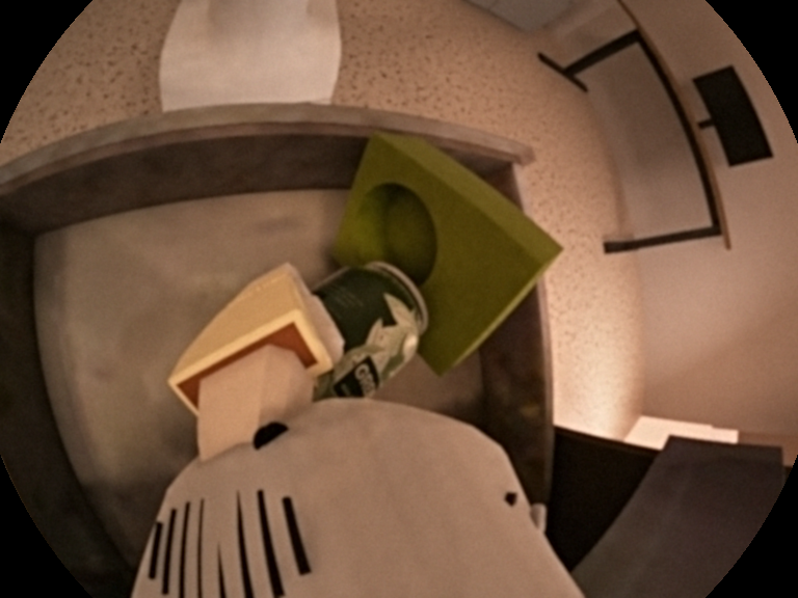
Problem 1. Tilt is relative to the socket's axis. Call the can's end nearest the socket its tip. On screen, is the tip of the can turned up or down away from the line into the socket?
up
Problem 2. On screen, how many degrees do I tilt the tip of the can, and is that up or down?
13°, down
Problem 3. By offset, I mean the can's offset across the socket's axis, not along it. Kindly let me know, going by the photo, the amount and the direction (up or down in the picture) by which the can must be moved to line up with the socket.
Up, 36.5 mm
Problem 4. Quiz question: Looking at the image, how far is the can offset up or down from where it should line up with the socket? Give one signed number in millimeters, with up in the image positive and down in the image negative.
-36.5 mm
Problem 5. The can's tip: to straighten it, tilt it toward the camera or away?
Away, by 6°.
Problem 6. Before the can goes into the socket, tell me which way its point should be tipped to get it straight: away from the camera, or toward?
Away
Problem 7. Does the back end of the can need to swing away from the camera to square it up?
No
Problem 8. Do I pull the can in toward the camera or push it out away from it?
Pull it in toward the camera, 7.8 mm.
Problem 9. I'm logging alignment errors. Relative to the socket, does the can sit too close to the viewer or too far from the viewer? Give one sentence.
It sits too far from the viewer.
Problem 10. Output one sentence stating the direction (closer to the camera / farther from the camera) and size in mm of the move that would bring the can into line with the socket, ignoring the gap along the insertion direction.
Move it 7.8 mm closer to the camera.
